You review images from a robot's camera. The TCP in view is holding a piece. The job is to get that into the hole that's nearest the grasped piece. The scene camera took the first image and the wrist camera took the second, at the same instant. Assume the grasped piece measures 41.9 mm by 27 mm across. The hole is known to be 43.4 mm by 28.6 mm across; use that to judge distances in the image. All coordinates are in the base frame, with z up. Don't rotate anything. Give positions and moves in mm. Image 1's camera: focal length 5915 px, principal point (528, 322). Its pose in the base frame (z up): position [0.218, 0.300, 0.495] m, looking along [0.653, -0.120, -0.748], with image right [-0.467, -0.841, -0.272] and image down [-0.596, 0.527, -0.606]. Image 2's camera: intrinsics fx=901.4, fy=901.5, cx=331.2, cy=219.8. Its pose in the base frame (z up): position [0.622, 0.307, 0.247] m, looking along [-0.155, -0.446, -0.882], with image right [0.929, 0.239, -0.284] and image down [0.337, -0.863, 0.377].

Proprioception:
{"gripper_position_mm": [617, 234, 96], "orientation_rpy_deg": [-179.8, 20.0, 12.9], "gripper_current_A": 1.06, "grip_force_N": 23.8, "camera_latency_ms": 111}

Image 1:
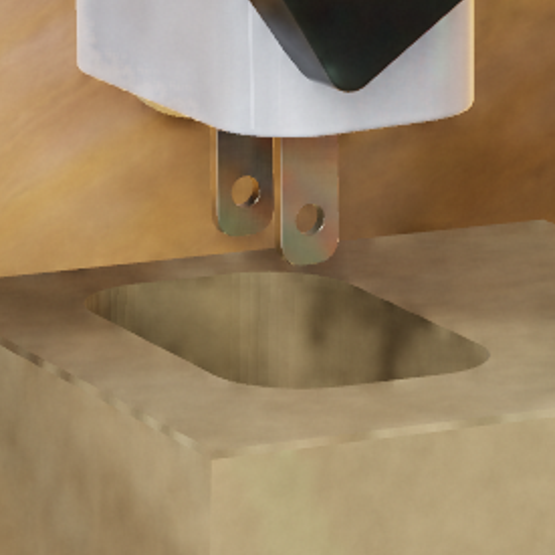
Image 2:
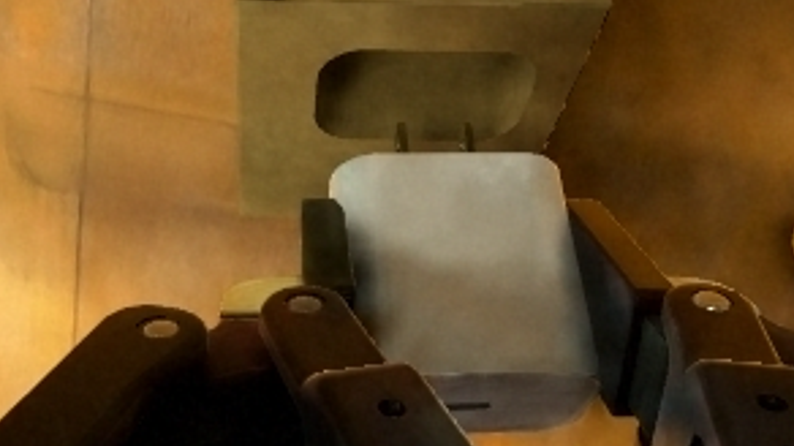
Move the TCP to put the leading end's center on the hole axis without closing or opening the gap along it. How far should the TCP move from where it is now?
[-1, -1, 0]
